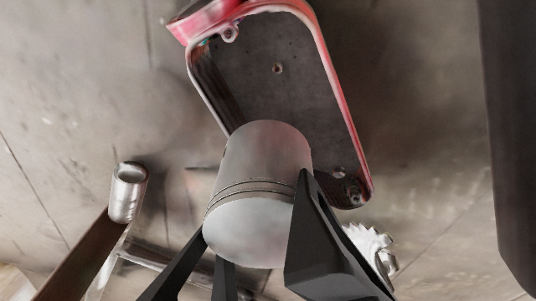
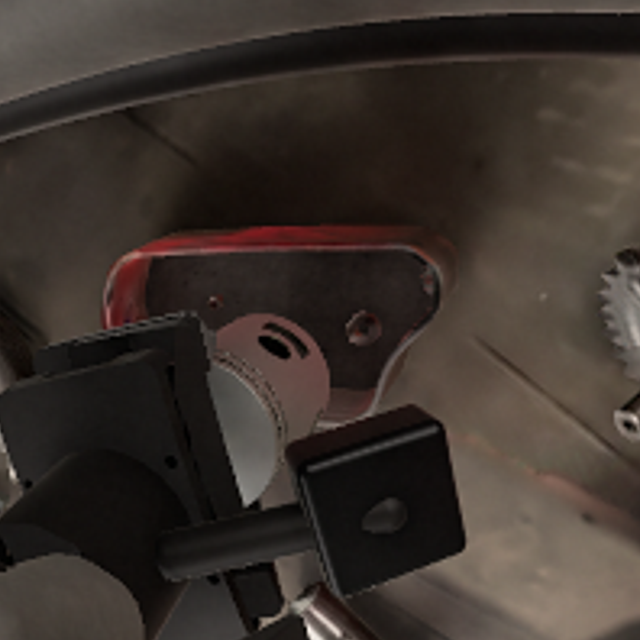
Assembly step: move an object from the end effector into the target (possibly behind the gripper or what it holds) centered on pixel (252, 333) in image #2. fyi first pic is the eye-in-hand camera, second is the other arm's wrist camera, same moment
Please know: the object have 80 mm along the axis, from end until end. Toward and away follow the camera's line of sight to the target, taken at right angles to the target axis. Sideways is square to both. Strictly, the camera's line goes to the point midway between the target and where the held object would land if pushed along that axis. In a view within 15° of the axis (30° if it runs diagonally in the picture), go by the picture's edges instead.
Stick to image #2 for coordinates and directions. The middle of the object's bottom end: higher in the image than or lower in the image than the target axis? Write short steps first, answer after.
Leading end at x=266, y=380, target at x=252, y=333
Gap along the axis ≈ 3.2 mm
Pushed straight in, it lands at x=268, y=378
Its miss has a component of 44.1 px toward the bottom of the picture
Scale that way ≈ 2.01 px/mm
Offset = 44.1 / 2.01 = 21.9 mm
Answer: Lower
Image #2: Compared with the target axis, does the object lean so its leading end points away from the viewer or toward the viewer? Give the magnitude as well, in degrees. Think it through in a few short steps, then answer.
If it were straight, the object would be seen about 32° from end-on
It's seen about 29° from end-on
Its back end leans 32 - 29 = 3° toward the viewer, so its leading end points away from the viewer
Answer: 3° away
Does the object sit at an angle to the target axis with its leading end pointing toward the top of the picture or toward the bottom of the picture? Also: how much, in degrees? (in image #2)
2° down
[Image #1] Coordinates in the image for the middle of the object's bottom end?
x=267, y=156
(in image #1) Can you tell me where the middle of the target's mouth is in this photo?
x=291, y=138
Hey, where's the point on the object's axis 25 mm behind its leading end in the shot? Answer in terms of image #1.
x=266, y=178
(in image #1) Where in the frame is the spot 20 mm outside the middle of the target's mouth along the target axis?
x=290, y=155
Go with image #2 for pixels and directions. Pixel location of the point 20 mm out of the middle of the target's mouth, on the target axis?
x=235, y=347
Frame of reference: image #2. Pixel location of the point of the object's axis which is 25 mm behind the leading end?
x=246, y=397
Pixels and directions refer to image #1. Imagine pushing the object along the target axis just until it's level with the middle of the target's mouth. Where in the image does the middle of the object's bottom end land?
x=268, y=153
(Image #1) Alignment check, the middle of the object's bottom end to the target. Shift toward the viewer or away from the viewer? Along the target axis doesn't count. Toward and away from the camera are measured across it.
Toward
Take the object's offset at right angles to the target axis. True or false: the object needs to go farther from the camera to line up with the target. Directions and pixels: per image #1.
False
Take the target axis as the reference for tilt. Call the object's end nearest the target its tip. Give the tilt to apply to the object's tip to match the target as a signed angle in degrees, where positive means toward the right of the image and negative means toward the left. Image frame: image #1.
+3°
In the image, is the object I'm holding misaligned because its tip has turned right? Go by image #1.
No
